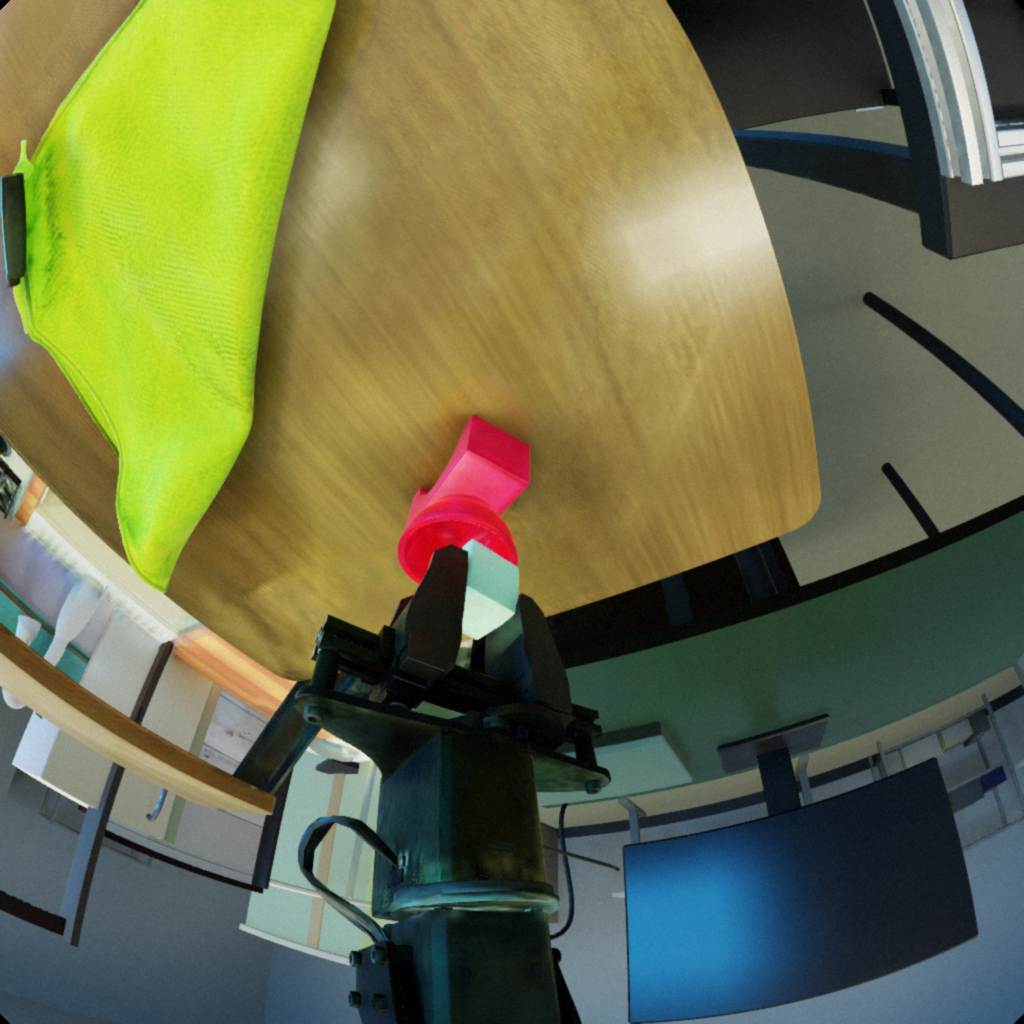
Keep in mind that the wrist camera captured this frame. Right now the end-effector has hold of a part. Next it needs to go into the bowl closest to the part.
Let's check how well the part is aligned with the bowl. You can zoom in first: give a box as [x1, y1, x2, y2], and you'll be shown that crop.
[380, 430, 650, 700]
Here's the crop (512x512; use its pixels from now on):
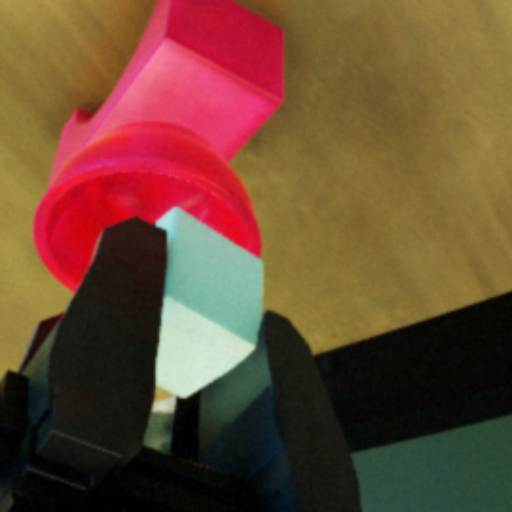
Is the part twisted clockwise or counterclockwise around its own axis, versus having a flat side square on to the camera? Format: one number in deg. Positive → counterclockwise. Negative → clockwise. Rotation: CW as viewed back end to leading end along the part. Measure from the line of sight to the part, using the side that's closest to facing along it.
-35
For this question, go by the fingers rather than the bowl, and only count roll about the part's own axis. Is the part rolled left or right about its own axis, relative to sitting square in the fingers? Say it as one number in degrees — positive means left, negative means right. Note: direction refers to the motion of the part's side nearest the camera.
-8
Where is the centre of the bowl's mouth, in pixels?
(146, 247)
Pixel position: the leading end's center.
(183, 261)
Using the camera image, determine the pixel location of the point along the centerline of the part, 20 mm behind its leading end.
(176, 339)
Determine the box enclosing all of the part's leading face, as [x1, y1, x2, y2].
[104, 202, 265, 312]
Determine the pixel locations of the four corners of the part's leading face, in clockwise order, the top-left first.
(104, 262), (176, 202), (265, 258), (190, 312)
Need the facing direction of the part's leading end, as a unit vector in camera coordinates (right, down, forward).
[0.02, -0.66, 0.75]
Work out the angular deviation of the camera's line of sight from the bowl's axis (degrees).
49°
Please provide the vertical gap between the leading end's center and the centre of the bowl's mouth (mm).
2.5 mm
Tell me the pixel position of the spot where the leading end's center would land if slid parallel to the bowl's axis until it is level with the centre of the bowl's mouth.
(184, 251)
